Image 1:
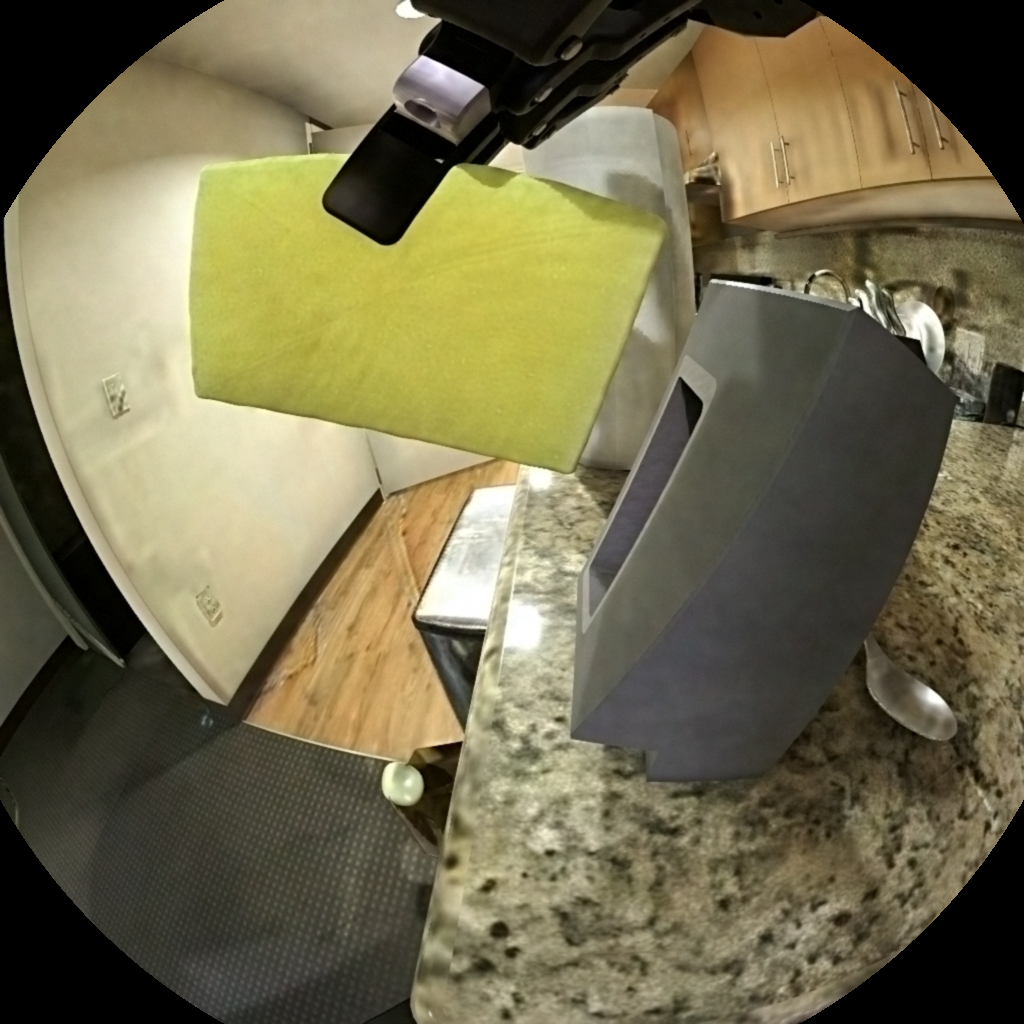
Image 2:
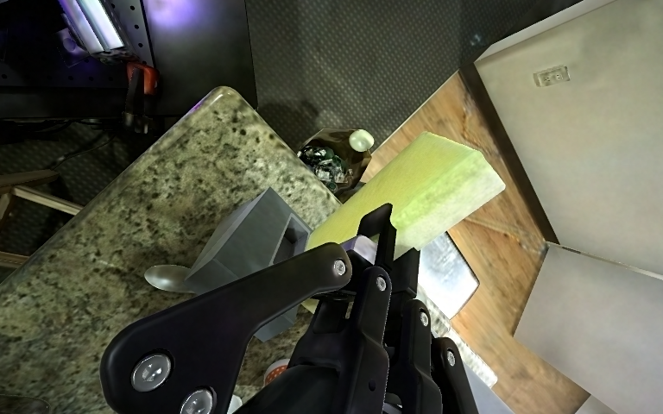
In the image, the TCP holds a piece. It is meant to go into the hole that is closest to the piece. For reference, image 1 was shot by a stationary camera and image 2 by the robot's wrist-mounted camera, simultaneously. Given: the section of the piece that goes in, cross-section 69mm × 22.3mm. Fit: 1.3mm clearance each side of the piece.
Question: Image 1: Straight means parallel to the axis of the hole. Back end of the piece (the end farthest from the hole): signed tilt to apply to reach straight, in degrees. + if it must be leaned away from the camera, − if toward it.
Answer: 7°
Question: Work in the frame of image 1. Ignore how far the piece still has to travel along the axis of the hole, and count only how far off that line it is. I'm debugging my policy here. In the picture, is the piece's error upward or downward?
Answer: Upward
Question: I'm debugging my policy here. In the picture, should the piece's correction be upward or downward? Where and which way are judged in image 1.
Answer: Downward
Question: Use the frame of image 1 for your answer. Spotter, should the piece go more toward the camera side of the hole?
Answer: No
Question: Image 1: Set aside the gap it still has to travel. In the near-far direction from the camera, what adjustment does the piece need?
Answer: Move it farther from the camera.
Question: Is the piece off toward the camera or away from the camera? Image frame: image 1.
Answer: toward the camera
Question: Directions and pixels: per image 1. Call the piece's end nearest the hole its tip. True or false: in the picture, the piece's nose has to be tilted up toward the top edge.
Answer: False
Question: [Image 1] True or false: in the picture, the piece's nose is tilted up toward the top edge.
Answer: True
